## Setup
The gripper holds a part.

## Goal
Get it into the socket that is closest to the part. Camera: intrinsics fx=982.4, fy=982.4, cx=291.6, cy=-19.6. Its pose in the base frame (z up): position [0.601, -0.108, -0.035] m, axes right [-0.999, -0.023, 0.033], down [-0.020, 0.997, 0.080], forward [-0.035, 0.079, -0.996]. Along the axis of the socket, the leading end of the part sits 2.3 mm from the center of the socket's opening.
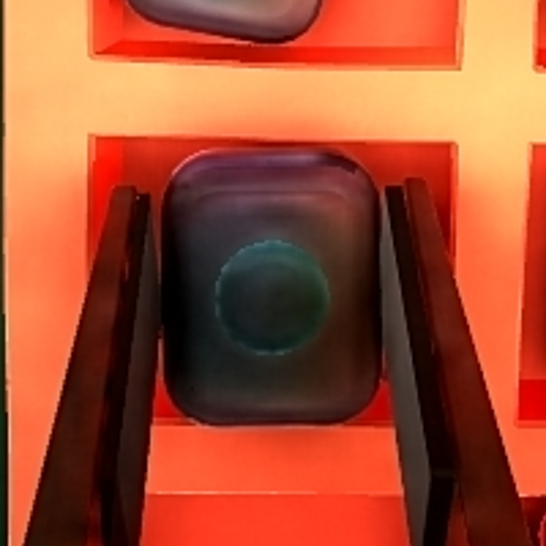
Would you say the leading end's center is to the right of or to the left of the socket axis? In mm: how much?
left, 0.2 mm
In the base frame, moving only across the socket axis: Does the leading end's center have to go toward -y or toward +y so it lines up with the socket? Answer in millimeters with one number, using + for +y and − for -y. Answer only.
2.4
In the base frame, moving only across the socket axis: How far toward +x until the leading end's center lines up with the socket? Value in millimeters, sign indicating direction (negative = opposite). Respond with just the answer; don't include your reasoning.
-0.3
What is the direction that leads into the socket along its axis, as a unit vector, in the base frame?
[0.00, 0.00, -1.00]
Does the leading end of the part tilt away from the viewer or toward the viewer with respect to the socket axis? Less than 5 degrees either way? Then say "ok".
ok
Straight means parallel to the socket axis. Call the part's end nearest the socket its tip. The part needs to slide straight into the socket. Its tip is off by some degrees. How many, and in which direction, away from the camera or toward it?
4 degrees, away from the camera.
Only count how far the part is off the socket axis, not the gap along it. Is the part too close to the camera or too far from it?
Too close
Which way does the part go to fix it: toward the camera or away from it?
Away from the camera, 2.4 mm.
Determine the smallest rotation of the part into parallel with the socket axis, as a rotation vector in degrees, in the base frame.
[-3, -1, 0]
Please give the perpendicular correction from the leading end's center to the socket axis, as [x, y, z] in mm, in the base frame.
[-0.3, 2.4, 0.0]
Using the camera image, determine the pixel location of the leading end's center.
(271, 275)
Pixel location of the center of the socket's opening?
(273, 282)
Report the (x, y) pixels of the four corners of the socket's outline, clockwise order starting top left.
(93, 134), (459, 142), (446, 425), (88, 421)
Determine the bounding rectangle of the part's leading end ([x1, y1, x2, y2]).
[165, 144, 377, 405]
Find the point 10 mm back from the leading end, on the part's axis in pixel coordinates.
(271, 293)
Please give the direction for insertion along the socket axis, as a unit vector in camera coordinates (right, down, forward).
[-0.03, -0.08, 1.00]
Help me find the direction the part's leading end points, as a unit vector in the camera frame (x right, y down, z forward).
[-0.02, -0.02, 1.00]
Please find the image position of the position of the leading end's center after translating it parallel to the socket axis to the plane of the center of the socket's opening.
(271, 270)
